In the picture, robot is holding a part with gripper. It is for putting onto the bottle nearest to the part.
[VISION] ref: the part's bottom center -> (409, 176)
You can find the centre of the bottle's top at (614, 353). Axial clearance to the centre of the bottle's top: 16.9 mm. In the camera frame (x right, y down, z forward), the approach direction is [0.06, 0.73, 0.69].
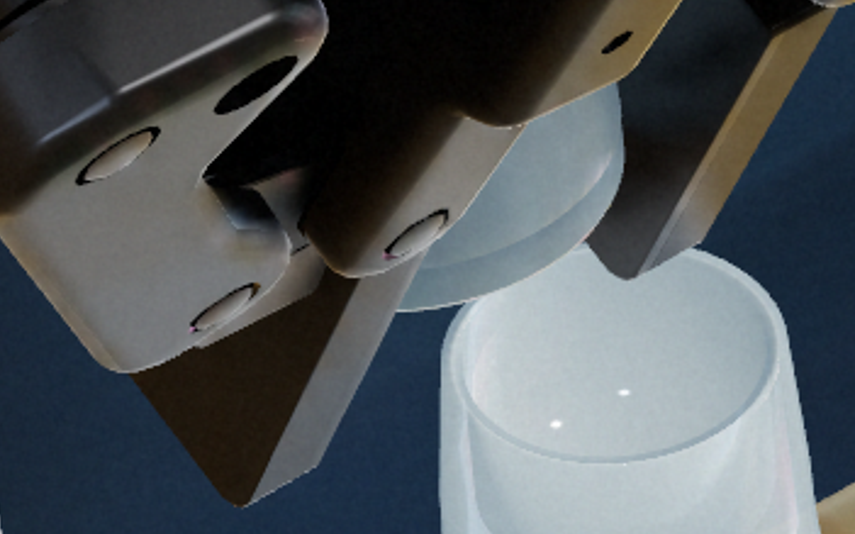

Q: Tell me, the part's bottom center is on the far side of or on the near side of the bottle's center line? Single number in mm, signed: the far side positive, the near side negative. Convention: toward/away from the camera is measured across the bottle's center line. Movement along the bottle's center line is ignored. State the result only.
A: 1.2
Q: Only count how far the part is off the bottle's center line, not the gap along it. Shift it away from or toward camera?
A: Toward
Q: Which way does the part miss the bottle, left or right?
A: left
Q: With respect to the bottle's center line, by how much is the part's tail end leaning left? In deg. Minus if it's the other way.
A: 1
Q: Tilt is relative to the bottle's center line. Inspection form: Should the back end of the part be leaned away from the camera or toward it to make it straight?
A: The back end should be leaned 2° toward the camera.
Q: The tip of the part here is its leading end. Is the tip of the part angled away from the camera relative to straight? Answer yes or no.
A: no
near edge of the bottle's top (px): (626, 471)
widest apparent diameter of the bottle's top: 348 px
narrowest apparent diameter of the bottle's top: 230 px
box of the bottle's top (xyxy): [440, 239, 788, 471]
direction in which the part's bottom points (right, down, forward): [0.09, 0.75, 0.66]
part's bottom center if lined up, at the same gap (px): (598, 170)
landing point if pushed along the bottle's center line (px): (428, 359)
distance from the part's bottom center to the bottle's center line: 13.1 mm
